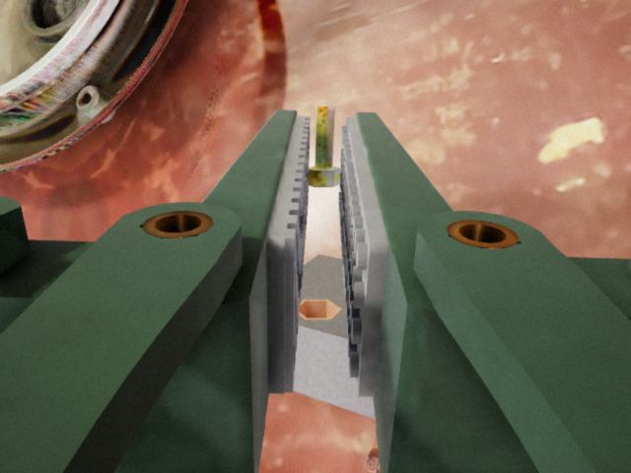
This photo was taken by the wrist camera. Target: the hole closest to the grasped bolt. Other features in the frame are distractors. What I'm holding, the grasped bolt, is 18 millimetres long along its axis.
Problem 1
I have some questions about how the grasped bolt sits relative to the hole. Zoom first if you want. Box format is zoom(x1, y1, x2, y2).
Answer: zoom(120, 0, 470, 350)
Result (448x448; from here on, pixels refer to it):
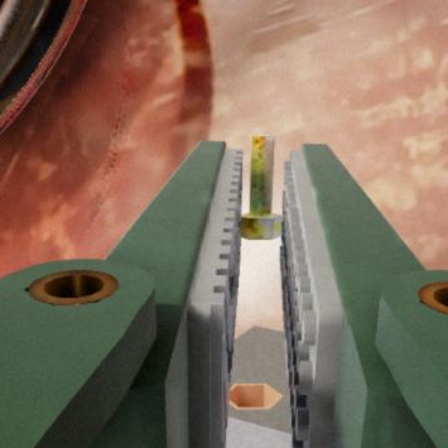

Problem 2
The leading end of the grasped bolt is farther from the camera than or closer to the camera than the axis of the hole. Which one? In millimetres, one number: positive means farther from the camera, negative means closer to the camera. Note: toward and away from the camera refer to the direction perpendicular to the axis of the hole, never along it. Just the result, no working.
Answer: 3.1

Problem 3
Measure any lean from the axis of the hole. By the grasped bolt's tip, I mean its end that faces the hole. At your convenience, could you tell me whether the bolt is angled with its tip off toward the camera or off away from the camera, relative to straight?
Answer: Toward

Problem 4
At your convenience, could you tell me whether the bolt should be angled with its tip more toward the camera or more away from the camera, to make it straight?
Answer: Away
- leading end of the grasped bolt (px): (259, 236)
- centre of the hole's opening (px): (251, 395)
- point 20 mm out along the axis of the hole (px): (250, 298)
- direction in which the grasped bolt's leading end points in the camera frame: [0.02, 0.96, 0.27]
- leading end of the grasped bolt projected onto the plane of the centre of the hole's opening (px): (261, 388)
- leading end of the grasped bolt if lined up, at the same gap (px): (249, 241)
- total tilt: 5°
